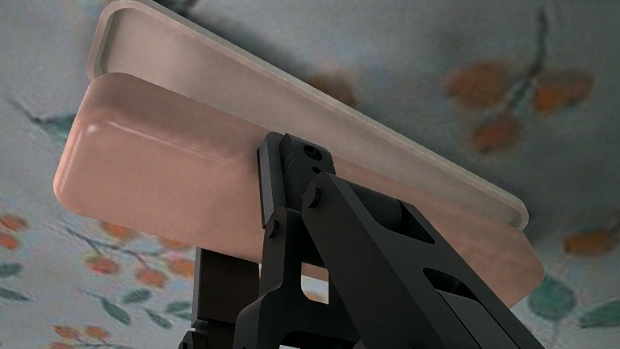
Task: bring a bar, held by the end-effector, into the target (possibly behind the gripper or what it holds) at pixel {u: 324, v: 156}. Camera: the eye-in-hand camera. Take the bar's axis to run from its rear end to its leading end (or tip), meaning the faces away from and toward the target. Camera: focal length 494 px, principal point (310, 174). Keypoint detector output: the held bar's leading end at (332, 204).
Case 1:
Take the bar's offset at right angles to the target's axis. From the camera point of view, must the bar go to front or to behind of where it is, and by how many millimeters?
To front, 4.7 mm
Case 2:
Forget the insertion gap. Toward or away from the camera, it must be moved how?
Toward the camera
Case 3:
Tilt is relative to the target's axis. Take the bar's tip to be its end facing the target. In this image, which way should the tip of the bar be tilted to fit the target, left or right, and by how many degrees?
Right, 13 degrees
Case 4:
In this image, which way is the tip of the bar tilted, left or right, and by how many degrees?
Left, 13 degrees
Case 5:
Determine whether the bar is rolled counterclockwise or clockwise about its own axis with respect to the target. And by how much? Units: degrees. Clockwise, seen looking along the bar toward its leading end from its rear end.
1° clockwise
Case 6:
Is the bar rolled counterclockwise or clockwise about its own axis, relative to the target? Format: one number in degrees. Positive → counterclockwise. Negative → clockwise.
-1
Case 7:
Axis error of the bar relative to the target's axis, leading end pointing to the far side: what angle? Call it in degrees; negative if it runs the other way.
+4
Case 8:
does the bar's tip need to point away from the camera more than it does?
no
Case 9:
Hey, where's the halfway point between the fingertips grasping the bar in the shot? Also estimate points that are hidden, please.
(257, 208)
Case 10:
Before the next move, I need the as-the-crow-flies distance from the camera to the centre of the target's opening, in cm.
21.0 cm
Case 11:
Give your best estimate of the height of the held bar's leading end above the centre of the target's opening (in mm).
22.7
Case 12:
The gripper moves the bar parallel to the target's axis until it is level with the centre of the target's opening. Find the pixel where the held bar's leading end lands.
(335, 165)
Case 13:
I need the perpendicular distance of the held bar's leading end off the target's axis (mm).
7.0
